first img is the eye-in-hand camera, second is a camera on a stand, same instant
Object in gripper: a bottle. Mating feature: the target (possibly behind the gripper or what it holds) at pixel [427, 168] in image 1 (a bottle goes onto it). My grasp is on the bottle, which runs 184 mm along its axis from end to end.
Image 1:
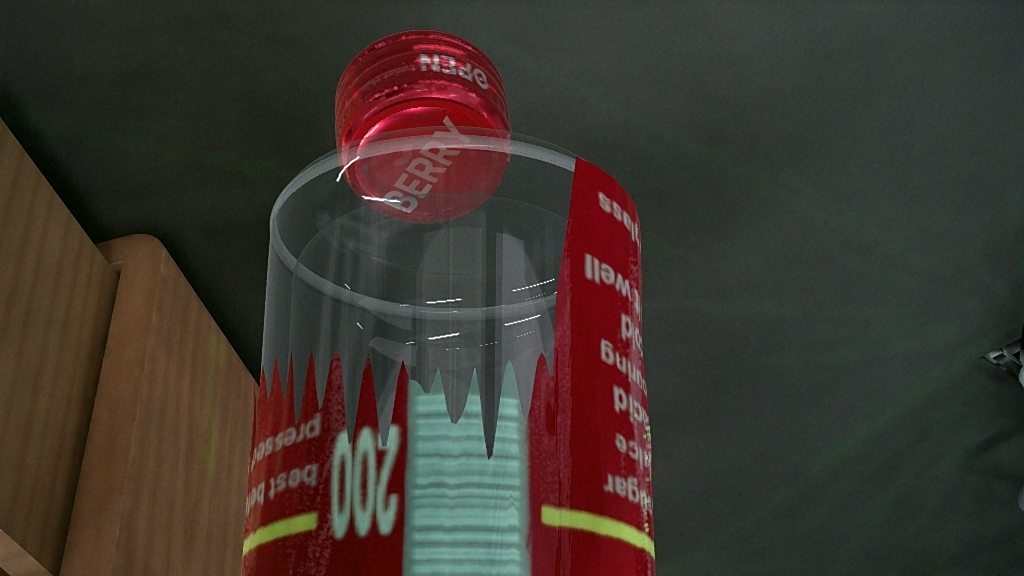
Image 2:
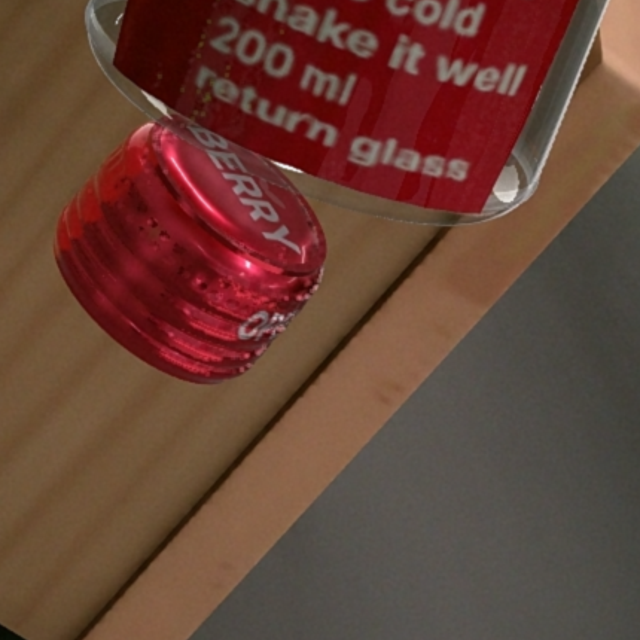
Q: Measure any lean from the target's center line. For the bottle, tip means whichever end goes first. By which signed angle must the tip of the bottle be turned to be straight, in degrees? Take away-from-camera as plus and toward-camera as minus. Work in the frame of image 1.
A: +18°
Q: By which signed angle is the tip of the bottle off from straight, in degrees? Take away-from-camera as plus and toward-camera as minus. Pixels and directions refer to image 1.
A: -18°
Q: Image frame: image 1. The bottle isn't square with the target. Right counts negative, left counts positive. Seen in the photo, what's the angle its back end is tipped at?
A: 6°
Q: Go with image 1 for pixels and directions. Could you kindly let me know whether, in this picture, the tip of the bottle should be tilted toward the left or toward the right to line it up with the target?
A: The tip should be tilted toward the left.
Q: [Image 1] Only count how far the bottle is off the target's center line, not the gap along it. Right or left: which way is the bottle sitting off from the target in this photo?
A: right
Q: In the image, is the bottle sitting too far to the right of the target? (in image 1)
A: Yes
